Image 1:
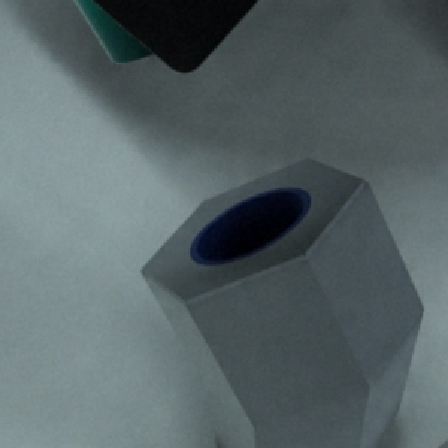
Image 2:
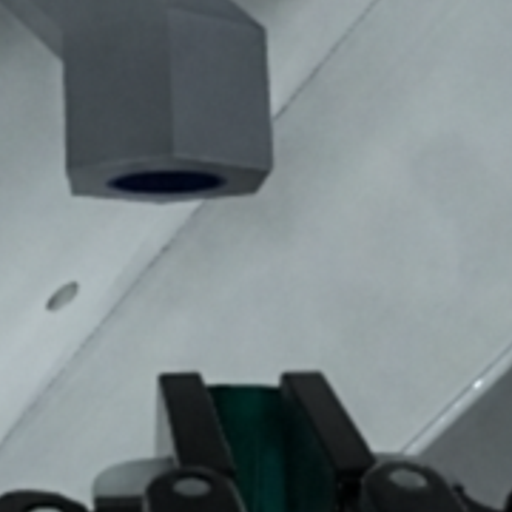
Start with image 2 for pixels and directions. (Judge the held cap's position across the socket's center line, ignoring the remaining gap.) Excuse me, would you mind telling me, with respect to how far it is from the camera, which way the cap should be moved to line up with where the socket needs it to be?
Farther from the camera
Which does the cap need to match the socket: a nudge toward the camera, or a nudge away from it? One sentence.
It needs a nudge away from the camera.
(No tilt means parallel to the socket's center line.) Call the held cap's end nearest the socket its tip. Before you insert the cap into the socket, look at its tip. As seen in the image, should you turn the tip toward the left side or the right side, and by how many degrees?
The left side, 2 degrees
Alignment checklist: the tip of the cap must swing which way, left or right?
left
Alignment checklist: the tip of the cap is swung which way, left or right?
right
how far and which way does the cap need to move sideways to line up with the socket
11.5 mm left
